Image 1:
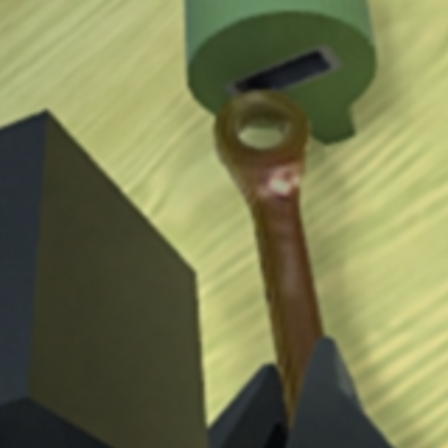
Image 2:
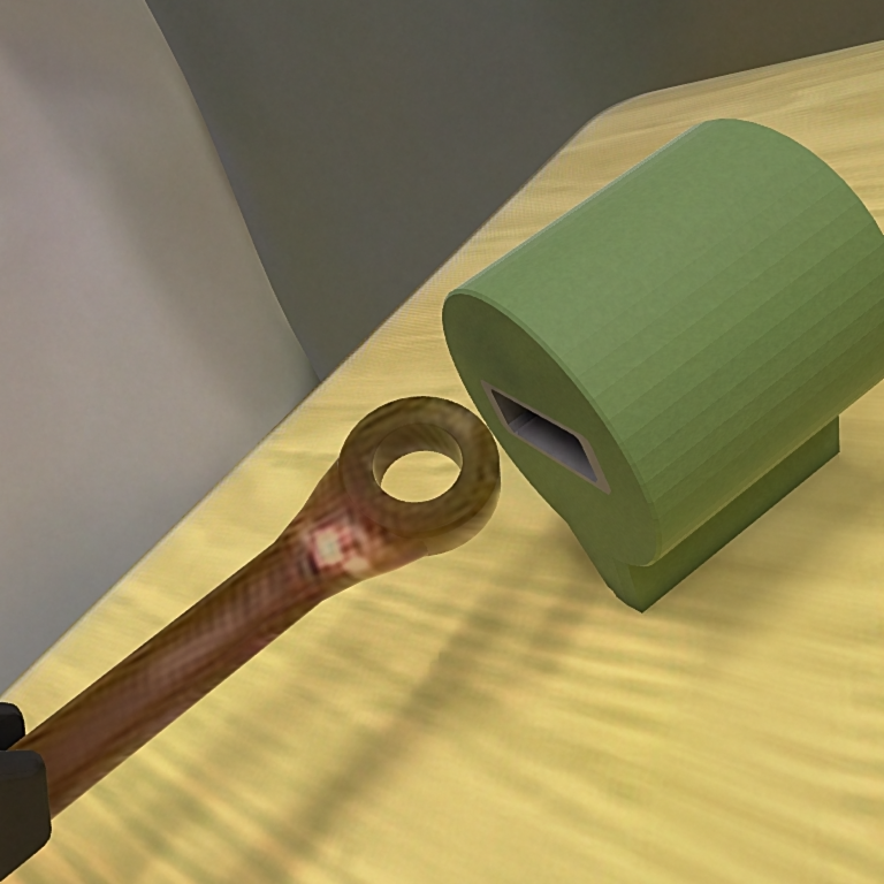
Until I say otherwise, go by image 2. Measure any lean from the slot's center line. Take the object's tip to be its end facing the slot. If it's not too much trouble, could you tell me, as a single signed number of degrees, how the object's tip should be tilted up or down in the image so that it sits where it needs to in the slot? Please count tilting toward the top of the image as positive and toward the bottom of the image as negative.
-2°
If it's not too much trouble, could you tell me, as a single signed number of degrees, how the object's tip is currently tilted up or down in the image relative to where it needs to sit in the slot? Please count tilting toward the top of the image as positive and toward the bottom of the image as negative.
+2°
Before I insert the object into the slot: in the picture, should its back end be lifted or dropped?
Lifted
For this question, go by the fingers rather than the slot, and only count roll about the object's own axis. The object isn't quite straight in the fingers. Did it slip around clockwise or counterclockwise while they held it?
It slipped around clockwise, 23 degrees.
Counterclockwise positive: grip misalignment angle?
-23°
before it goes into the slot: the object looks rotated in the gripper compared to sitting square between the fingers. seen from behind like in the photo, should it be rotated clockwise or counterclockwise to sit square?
counterclockwise
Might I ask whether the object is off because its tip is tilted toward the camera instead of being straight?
No
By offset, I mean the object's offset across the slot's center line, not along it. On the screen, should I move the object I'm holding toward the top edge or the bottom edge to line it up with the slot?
bottom
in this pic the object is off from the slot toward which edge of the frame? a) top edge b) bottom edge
a
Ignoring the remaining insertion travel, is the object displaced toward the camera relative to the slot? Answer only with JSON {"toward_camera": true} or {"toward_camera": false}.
{"toward_camera": false}
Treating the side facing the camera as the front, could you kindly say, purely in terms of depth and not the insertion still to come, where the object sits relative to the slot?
Behind it
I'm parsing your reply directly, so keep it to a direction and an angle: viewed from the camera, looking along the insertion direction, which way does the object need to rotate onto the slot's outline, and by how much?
counterclockwise 31°
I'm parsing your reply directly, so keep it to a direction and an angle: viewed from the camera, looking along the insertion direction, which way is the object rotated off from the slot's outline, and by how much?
clockwise 31°
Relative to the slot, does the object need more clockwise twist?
No.
